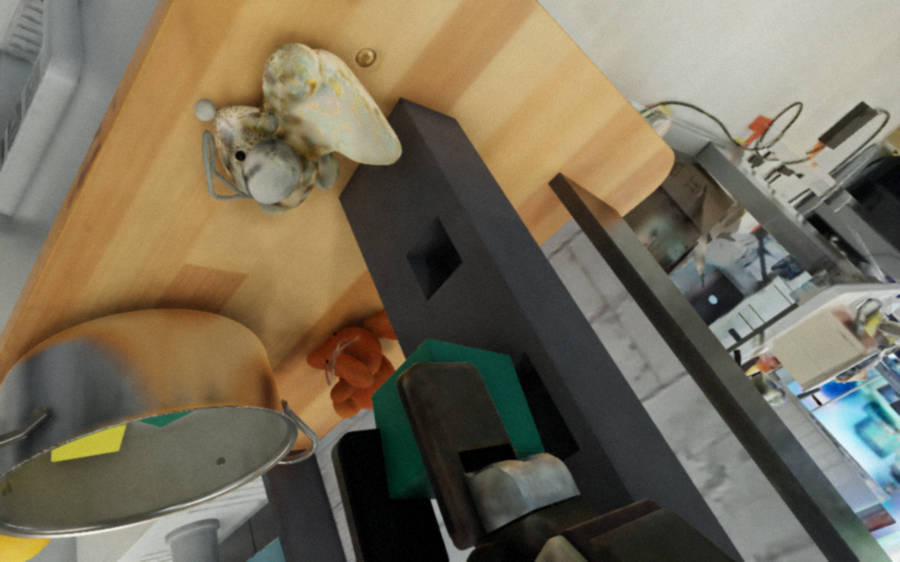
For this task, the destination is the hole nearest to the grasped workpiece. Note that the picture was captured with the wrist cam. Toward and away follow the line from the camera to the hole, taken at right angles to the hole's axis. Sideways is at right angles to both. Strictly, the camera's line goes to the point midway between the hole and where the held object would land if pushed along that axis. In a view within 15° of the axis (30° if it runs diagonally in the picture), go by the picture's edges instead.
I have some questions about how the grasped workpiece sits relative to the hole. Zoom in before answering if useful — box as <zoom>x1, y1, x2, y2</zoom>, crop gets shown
<zoom>350, 232, 680, 562</zoom>
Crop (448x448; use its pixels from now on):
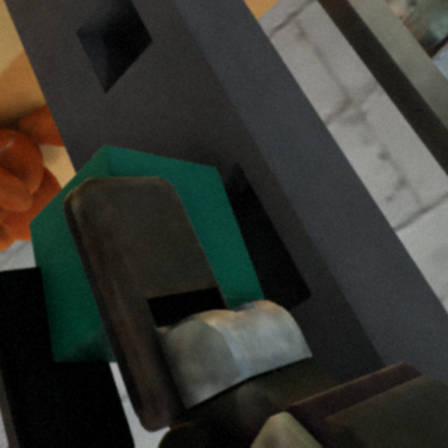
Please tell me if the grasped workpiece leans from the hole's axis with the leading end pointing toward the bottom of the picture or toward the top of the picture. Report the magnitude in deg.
down, 12°
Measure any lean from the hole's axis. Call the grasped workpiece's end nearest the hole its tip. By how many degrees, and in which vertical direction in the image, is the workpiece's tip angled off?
12° down
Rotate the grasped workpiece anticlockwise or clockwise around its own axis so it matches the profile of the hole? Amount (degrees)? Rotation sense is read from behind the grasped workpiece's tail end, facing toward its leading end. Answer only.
0°
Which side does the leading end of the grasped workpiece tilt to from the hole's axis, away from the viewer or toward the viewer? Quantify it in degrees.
toward, 3°
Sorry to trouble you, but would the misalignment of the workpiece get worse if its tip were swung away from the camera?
No
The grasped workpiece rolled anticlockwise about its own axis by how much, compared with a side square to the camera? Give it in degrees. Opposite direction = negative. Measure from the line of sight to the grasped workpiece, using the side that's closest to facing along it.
31
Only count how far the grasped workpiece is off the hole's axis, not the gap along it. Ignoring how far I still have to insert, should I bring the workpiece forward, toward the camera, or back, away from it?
I should bring it forward.
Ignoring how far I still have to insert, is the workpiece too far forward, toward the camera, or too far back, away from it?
It's too far back.
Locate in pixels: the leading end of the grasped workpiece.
(194, 263)
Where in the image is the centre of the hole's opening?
(225, 260)
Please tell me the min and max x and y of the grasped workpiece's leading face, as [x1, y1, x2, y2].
[138, 166, 267, 362]
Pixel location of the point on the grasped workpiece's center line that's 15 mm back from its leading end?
(138, 258)
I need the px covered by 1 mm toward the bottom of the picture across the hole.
4.8
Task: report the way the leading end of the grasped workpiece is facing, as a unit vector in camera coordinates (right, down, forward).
[0.79, 0.23, 0.57]
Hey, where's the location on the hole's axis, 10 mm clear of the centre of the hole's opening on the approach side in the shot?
(194, 267)
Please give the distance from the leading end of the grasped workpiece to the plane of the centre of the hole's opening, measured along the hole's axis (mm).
9.0 mm
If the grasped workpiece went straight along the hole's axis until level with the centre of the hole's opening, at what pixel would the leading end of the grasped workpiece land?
(222, 258)
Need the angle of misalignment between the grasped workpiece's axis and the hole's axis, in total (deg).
12°
